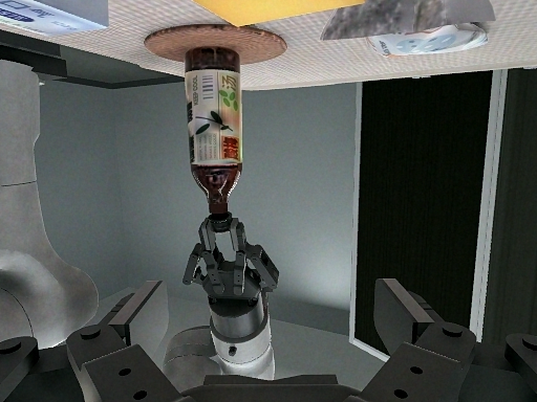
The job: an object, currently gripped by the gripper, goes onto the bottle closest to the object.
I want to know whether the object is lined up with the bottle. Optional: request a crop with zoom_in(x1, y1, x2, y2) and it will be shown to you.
zoom_in(170, 160, 280, 270)
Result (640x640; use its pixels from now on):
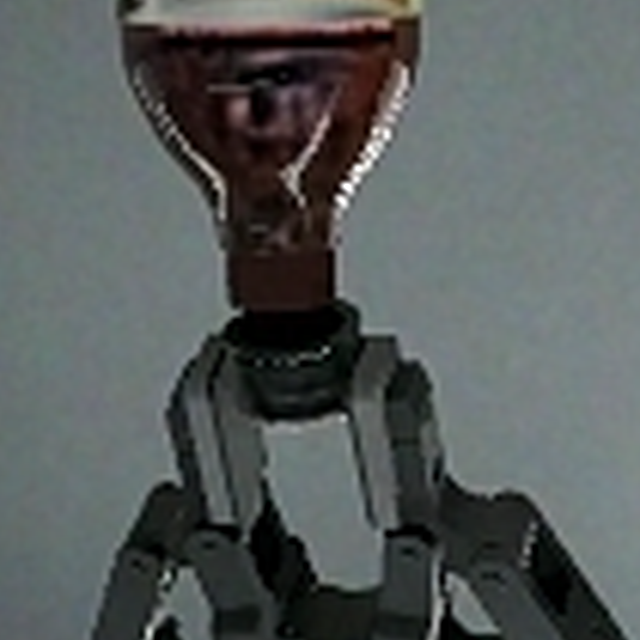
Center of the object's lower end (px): [292, 325]
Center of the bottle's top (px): [281, 301]
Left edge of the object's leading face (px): [221, 334]
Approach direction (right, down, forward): [-0.01, -0.99, -0.17]
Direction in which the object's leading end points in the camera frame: [-0.07, -0.92, -0.38]
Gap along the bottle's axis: 4.7 mm
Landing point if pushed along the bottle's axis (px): [291, 303]
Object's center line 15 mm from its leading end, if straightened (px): [294, 394]

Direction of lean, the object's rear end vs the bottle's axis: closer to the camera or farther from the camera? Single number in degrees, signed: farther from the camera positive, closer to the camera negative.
12

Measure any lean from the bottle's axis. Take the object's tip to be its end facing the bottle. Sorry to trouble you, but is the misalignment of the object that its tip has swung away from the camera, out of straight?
No

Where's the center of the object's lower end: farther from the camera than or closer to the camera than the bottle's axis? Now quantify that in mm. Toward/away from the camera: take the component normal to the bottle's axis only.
Can't tell exactly from this view: somewhere between 20.0 mm closer and 8.0 mm farther. I'd look again from closer, or from another side.

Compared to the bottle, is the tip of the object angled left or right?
Left.

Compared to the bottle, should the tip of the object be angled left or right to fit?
Right.
